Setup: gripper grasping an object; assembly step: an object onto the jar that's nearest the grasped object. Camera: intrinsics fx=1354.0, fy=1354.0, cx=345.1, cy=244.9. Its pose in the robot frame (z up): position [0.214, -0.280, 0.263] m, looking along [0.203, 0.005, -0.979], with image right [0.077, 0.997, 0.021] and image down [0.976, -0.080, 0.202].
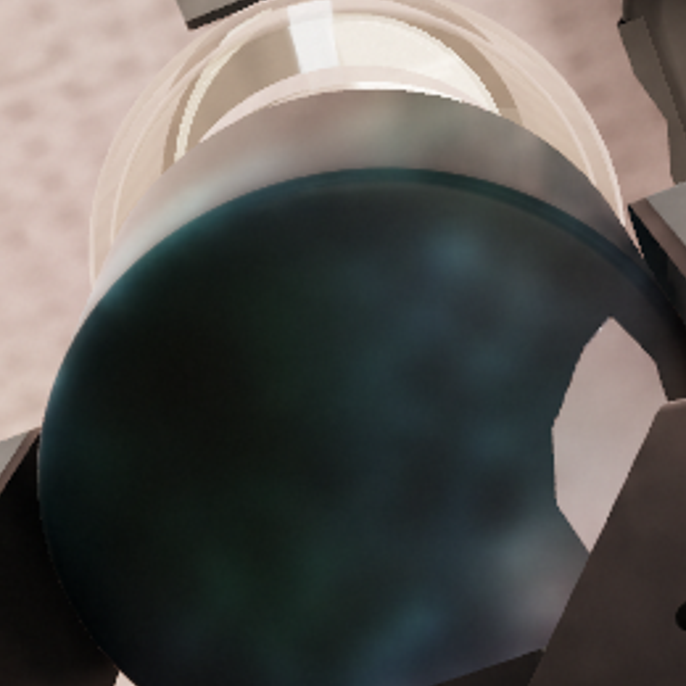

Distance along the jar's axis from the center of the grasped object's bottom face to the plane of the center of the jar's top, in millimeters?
Unclear when looking along the axis: about 7 to 24 mm. A look from the side would settle it.
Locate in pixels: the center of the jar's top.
(367, 320)
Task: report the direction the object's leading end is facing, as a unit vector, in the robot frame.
[-0.15, 0.02, -0.99]
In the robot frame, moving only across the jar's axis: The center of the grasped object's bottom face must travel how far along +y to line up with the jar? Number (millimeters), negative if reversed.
0.2
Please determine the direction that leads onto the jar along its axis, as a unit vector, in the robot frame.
[0.00, 0.00, -1.00]
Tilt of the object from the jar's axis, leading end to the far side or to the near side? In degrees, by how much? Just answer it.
Near side, 8 degrees
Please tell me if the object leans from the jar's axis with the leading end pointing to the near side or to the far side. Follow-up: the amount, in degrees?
Near side, 8 degrees
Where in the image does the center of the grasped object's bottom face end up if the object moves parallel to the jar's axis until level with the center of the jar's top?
(366, 327)
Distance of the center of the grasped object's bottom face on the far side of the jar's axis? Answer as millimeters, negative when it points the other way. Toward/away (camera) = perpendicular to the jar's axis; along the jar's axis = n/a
0.8
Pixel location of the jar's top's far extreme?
(398, 542)
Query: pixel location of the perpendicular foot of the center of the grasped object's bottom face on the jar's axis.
(372, 356)
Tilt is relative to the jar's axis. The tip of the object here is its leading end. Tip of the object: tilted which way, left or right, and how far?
2° to the right
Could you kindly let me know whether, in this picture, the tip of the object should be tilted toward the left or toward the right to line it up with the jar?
The tip should be tilted toward the left.
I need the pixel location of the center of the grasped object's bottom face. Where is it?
(371, 363)
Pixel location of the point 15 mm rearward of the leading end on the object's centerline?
(376, 430)
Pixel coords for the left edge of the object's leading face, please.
(93, 399)
